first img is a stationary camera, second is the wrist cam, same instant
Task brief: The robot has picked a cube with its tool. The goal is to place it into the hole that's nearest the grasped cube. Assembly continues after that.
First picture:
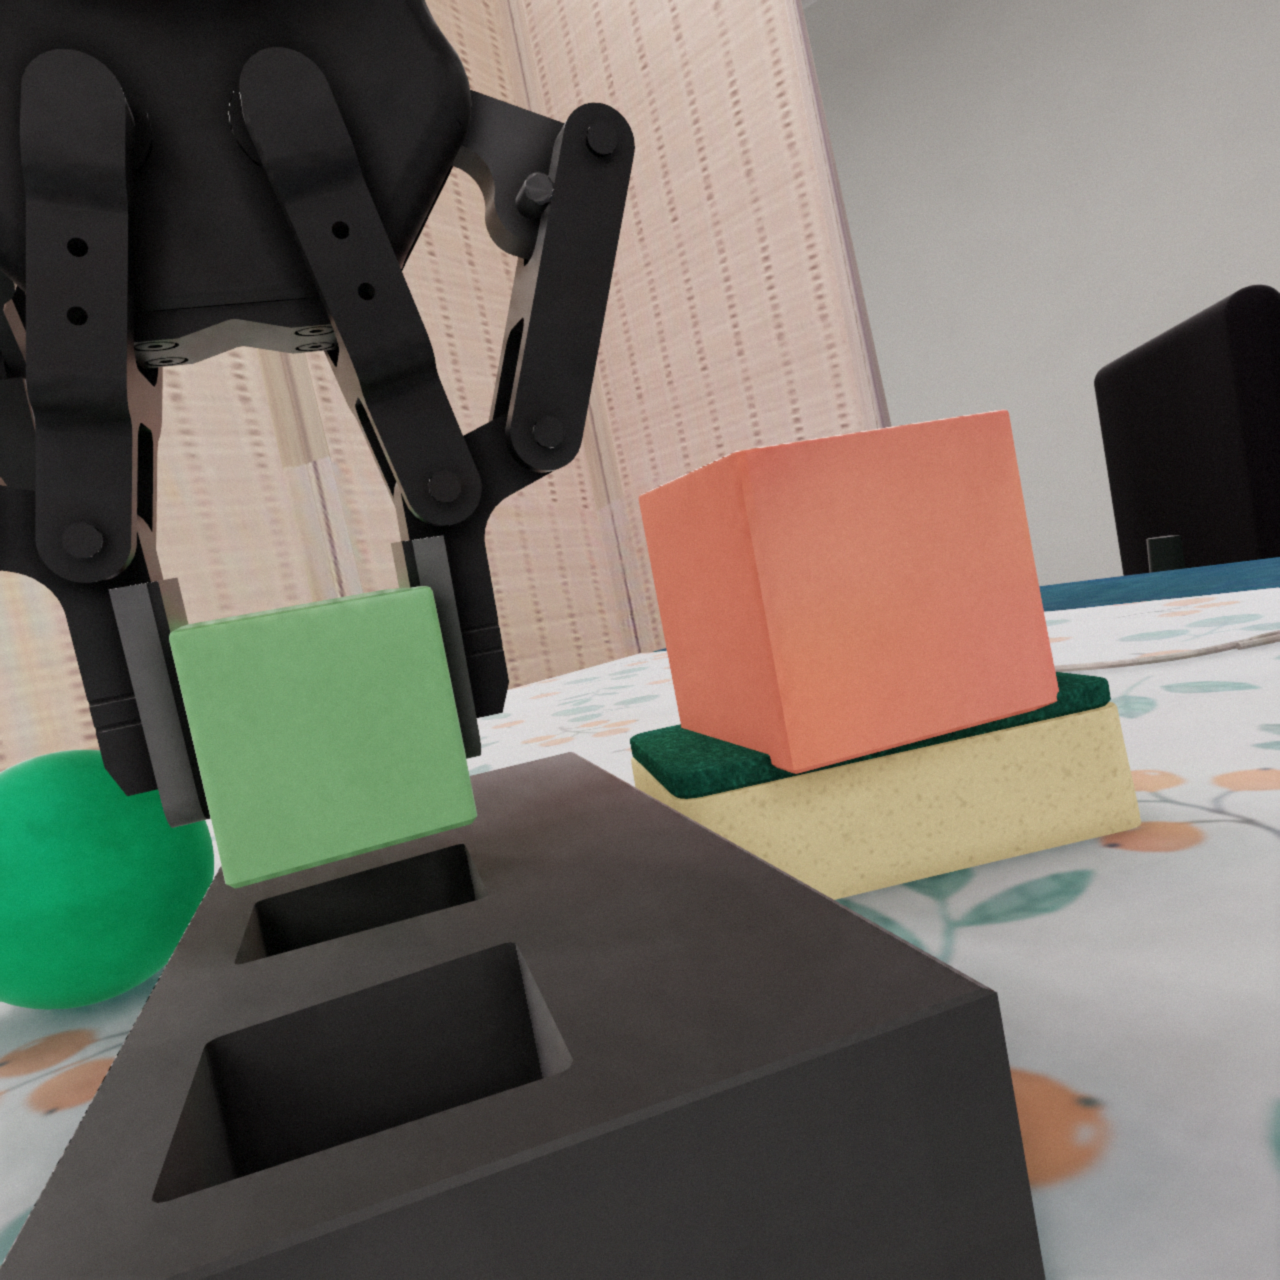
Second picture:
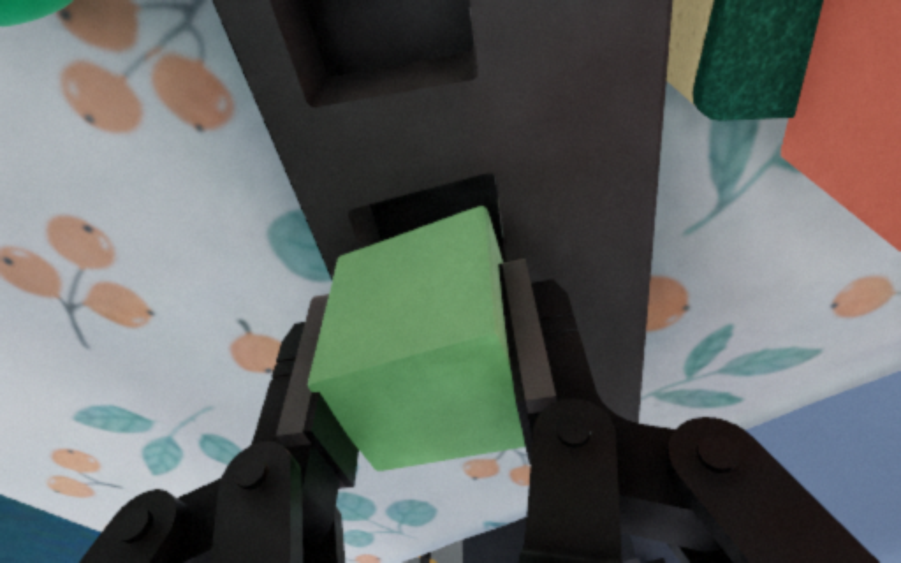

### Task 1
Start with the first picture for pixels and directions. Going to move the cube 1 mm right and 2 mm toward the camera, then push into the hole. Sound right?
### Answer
No. That move goes the wrong way. Swing the cube's tail end 3° away from the camera, pivoting on its leading end. Turn it 6° clockwise, as seen from its tail end. Shift the cube 1 mm right and 2 mm away from the camera. Then push it straight in.
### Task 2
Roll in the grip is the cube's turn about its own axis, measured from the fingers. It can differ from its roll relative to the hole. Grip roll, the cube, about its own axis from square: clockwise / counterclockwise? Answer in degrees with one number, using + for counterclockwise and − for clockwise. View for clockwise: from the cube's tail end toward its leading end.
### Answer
5
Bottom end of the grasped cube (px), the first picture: x=346, y=829
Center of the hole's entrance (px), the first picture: x=365, y=896
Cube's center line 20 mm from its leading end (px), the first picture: x=322, y=713
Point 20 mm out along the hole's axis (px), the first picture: x=340, y=782
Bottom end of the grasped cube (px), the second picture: x=431, y=283
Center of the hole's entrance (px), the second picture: x=433, y=249
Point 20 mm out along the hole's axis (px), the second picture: x=431, y=297
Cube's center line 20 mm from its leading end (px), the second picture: x=431, y=342
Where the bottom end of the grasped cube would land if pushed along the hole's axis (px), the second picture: x=432, y=254
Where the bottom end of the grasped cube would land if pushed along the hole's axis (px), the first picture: x=361, y=899
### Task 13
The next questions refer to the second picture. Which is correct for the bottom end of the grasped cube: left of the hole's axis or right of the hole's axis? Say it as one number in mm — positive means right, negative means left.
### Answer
0
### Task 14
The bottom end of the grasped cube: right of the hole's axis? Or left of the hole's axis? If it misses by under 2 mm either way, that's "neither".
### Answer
neither
